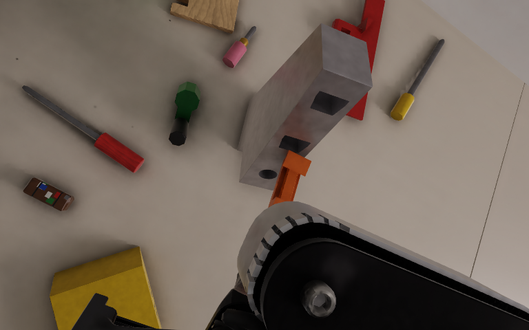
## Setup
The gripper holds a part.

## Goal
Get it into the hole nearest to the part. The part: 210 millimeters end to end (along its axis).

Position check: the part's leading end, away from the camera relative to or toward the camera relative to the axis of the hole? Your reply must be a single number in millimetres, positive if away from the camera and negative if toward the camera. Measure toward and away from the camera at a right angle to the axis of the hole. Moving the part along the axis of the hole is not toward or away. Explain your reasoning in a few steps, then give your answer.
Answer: Leading end at (296, 159), hole at (293, 144)
Gap along the axis ≈ 4.2 mm
Pushed straight in, it lands at (296, 155)
Its miss has a component of 10.4 px away from the camera
Scale that way ≈ 0.73 px/mm
Offset = 10.4 / 0.73 = 14.2 mm
Answer: 14.2
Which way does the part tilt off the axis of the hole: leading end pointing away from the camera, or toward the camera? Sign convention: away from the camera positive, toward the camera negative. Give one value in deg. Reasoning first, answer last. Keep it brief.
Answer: If it were straight, the part would be seen about 57° from end-on
It's seen about 57° from end-on
Its rear end leans 57 - 57 = 0°
Answer: 0
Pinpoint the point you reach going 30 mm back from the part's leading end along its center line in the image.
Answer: (286, 191)
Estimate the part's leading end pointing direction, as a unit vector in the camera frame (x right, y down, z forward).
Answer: [0.29, -0.81, 0.51]
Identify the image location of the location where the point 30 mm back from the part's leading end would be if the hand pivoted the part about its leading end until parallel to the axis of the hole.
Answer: (295, 193)
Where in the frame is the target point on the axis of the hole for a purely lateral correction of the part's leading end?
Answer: (293, 149)
